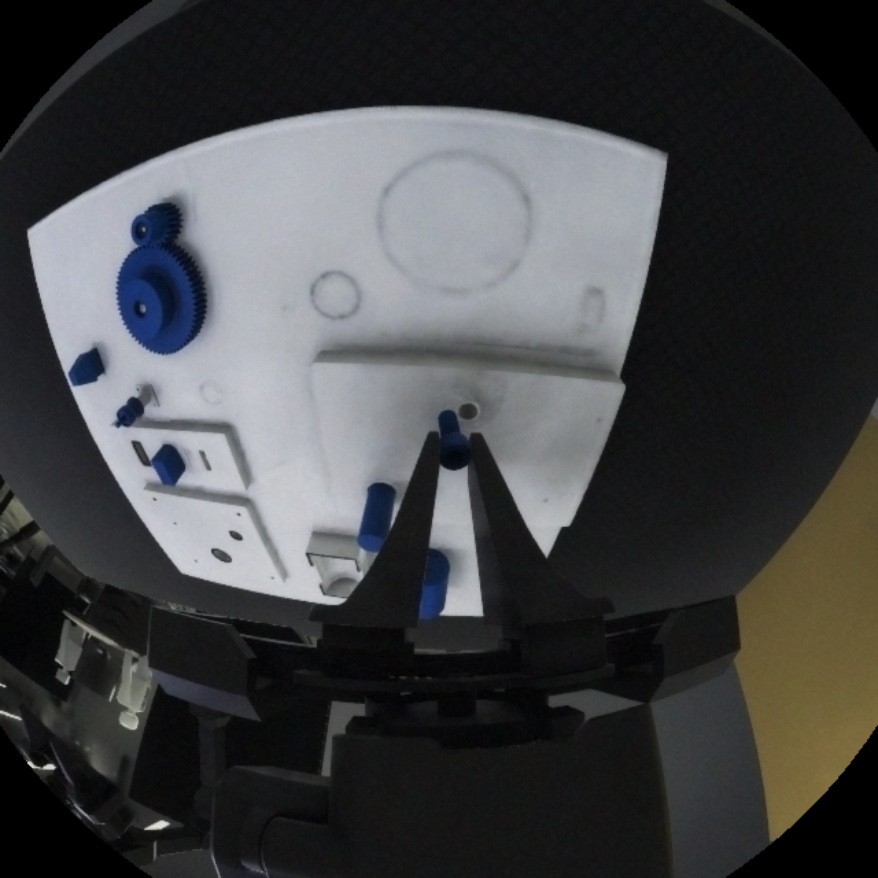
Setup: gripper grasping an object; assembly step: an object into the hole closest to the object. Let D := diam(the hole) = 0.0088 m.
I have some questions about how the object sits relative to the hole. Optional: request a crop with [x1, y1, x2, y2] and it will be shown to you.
[360, 340, 500, 480]
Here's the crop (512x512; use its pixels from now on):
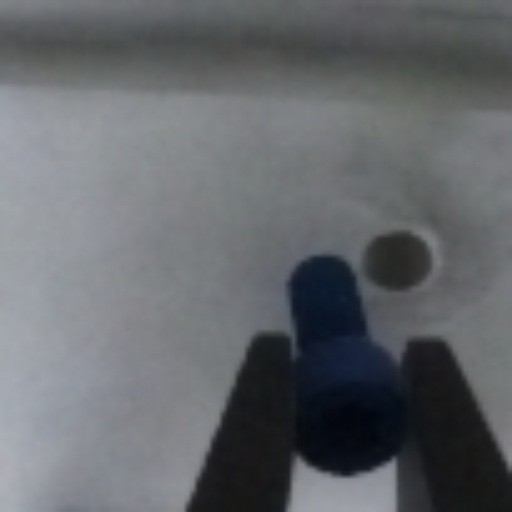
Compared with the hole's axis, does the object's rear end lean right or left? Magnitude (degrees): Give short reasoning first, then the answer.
Leading end at (321, 281)
20 mm back along its center line: (341, 383)
If it were straight, that would be at (318, 387)
The difference has a component of 23.1 px right
At about 9.46 px/mm, that's 23.1 / 9.46 = 2.4 mm
Its rear end leans asin(2.4 / 20) = 7° that way, so its leading end points left
=> right, 7 degrees
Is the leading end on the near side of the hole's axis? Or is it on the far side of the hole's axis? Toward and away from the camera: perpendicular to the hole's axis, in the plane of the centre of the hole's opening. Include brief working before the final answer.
Leading end at (321, 281), hole at (397, 261)
Gap along the axis ≈ 12.9 mm
Pushed straight in, it lands at (322, 223)
Its miss has a component of 39.5 px to the near side
Scale that way ≈ 6.63 px/mm
Offset = 39.5 / 6.63 = 6.0 mm
=> near side
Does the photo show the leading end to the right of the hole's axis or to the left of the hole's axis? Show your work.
Leading end at (321, 281), hole at (397, 261)
Gap along the axis ≈ 12.9 mm
Pushed straight in, it lands at (322, 223)
Its miss has a component of 74.2 px left
Scale that way ≈ 7.86 px/mm
Offset = 74.2 / 7.86 = 9.4 mm
=> left
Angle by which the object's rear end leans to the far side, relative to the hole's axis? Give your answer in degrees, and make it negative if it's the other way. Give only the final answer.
-1
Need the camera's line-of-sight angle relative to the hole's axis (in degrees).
33 degrees
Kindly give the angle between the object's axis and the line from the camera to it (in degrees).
33 degrees
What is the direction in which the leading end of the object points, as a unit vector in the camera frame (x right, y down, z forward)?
[-0.09, -0.59, 0.80]
